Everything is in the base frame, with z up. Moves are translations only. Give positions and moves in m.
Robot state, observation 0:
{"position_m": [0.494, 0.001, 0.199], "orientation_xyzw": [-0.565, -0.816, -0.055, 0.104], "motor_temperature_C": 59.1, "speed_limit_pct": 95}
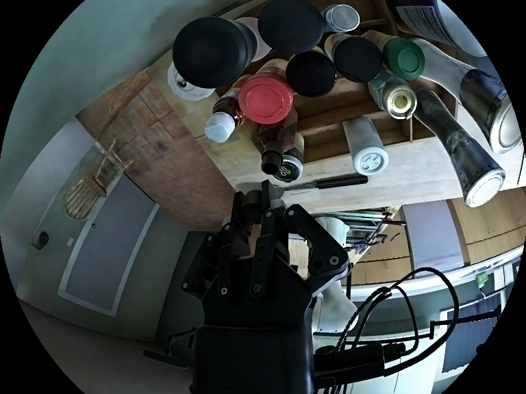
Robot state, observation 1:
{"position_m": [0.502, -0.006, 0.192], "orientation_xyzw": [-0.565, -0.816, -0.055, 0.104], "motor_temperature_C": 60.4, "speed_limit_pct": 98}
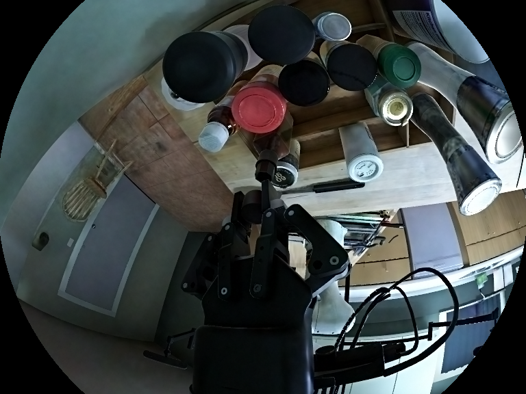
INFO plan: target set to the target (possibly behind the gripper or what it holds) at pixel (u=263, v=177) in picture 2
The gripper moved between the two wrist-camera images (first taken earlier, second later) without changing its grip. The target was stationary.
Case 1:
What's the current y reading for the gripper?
-0.006 m
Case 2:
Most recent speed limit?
98%
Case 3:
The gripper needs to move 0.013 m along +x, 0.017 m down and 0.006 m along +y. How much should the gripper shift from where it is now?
[0.013, 0.006, -0.017]
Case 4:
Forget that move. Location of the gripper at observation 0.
[0.494, 0.001, 0.199]
